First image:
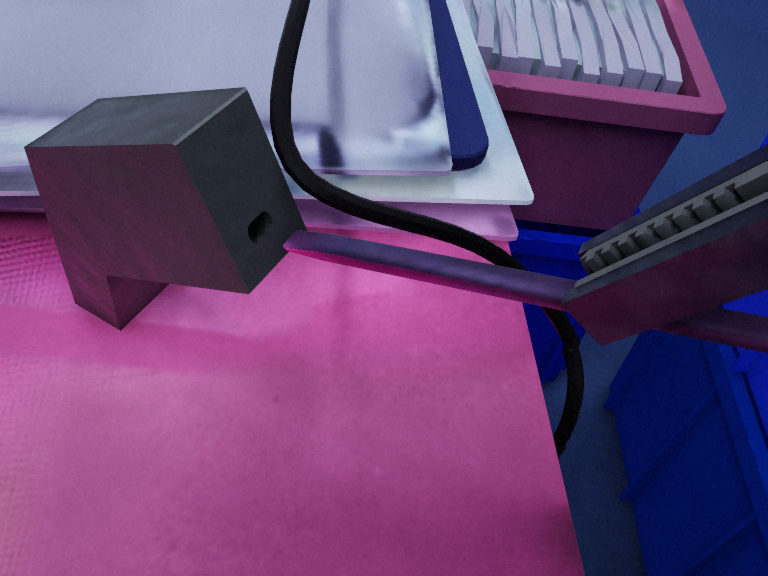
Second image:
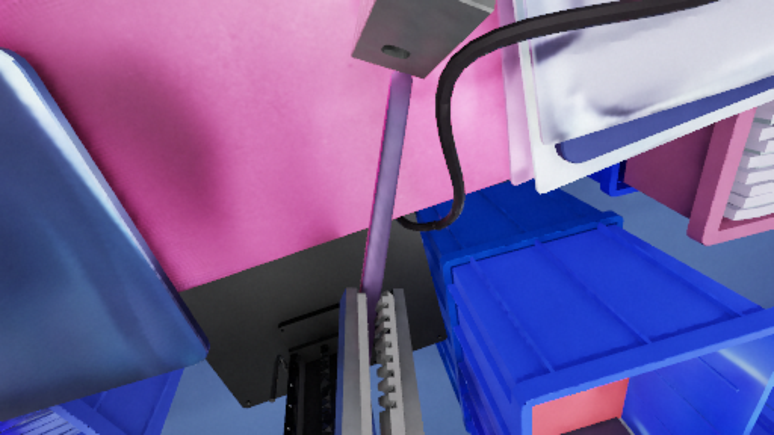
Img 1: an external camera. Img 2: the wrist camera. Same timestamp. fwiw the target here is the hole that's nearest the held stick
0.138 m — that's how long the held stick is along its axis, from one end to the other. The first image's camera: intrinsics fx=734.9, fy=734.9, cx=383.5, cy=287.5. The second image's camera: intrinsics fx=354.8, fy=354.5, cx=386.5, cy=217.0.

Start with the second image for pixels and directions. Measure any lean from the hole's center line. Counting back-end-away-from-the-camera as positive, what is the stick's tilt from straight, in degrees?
12 degrees
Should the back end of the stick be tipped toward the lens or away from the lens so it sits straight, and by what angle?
Toward the lens, 12°
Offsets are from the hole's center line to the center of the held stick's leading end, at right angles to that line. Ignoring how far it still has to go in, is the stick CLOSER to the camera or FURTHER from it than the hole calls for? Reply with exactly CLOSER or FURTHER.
FURTHER
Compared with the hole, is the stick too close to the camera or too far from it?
Too far
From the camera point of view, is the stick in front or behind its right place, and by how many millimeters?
Behind, 7.9 mm
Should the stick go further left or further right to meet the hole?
left
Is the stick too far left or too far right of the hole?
right
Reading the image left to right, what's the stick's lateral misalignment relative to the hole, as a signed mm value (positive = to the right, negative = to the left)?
+3.0 mm
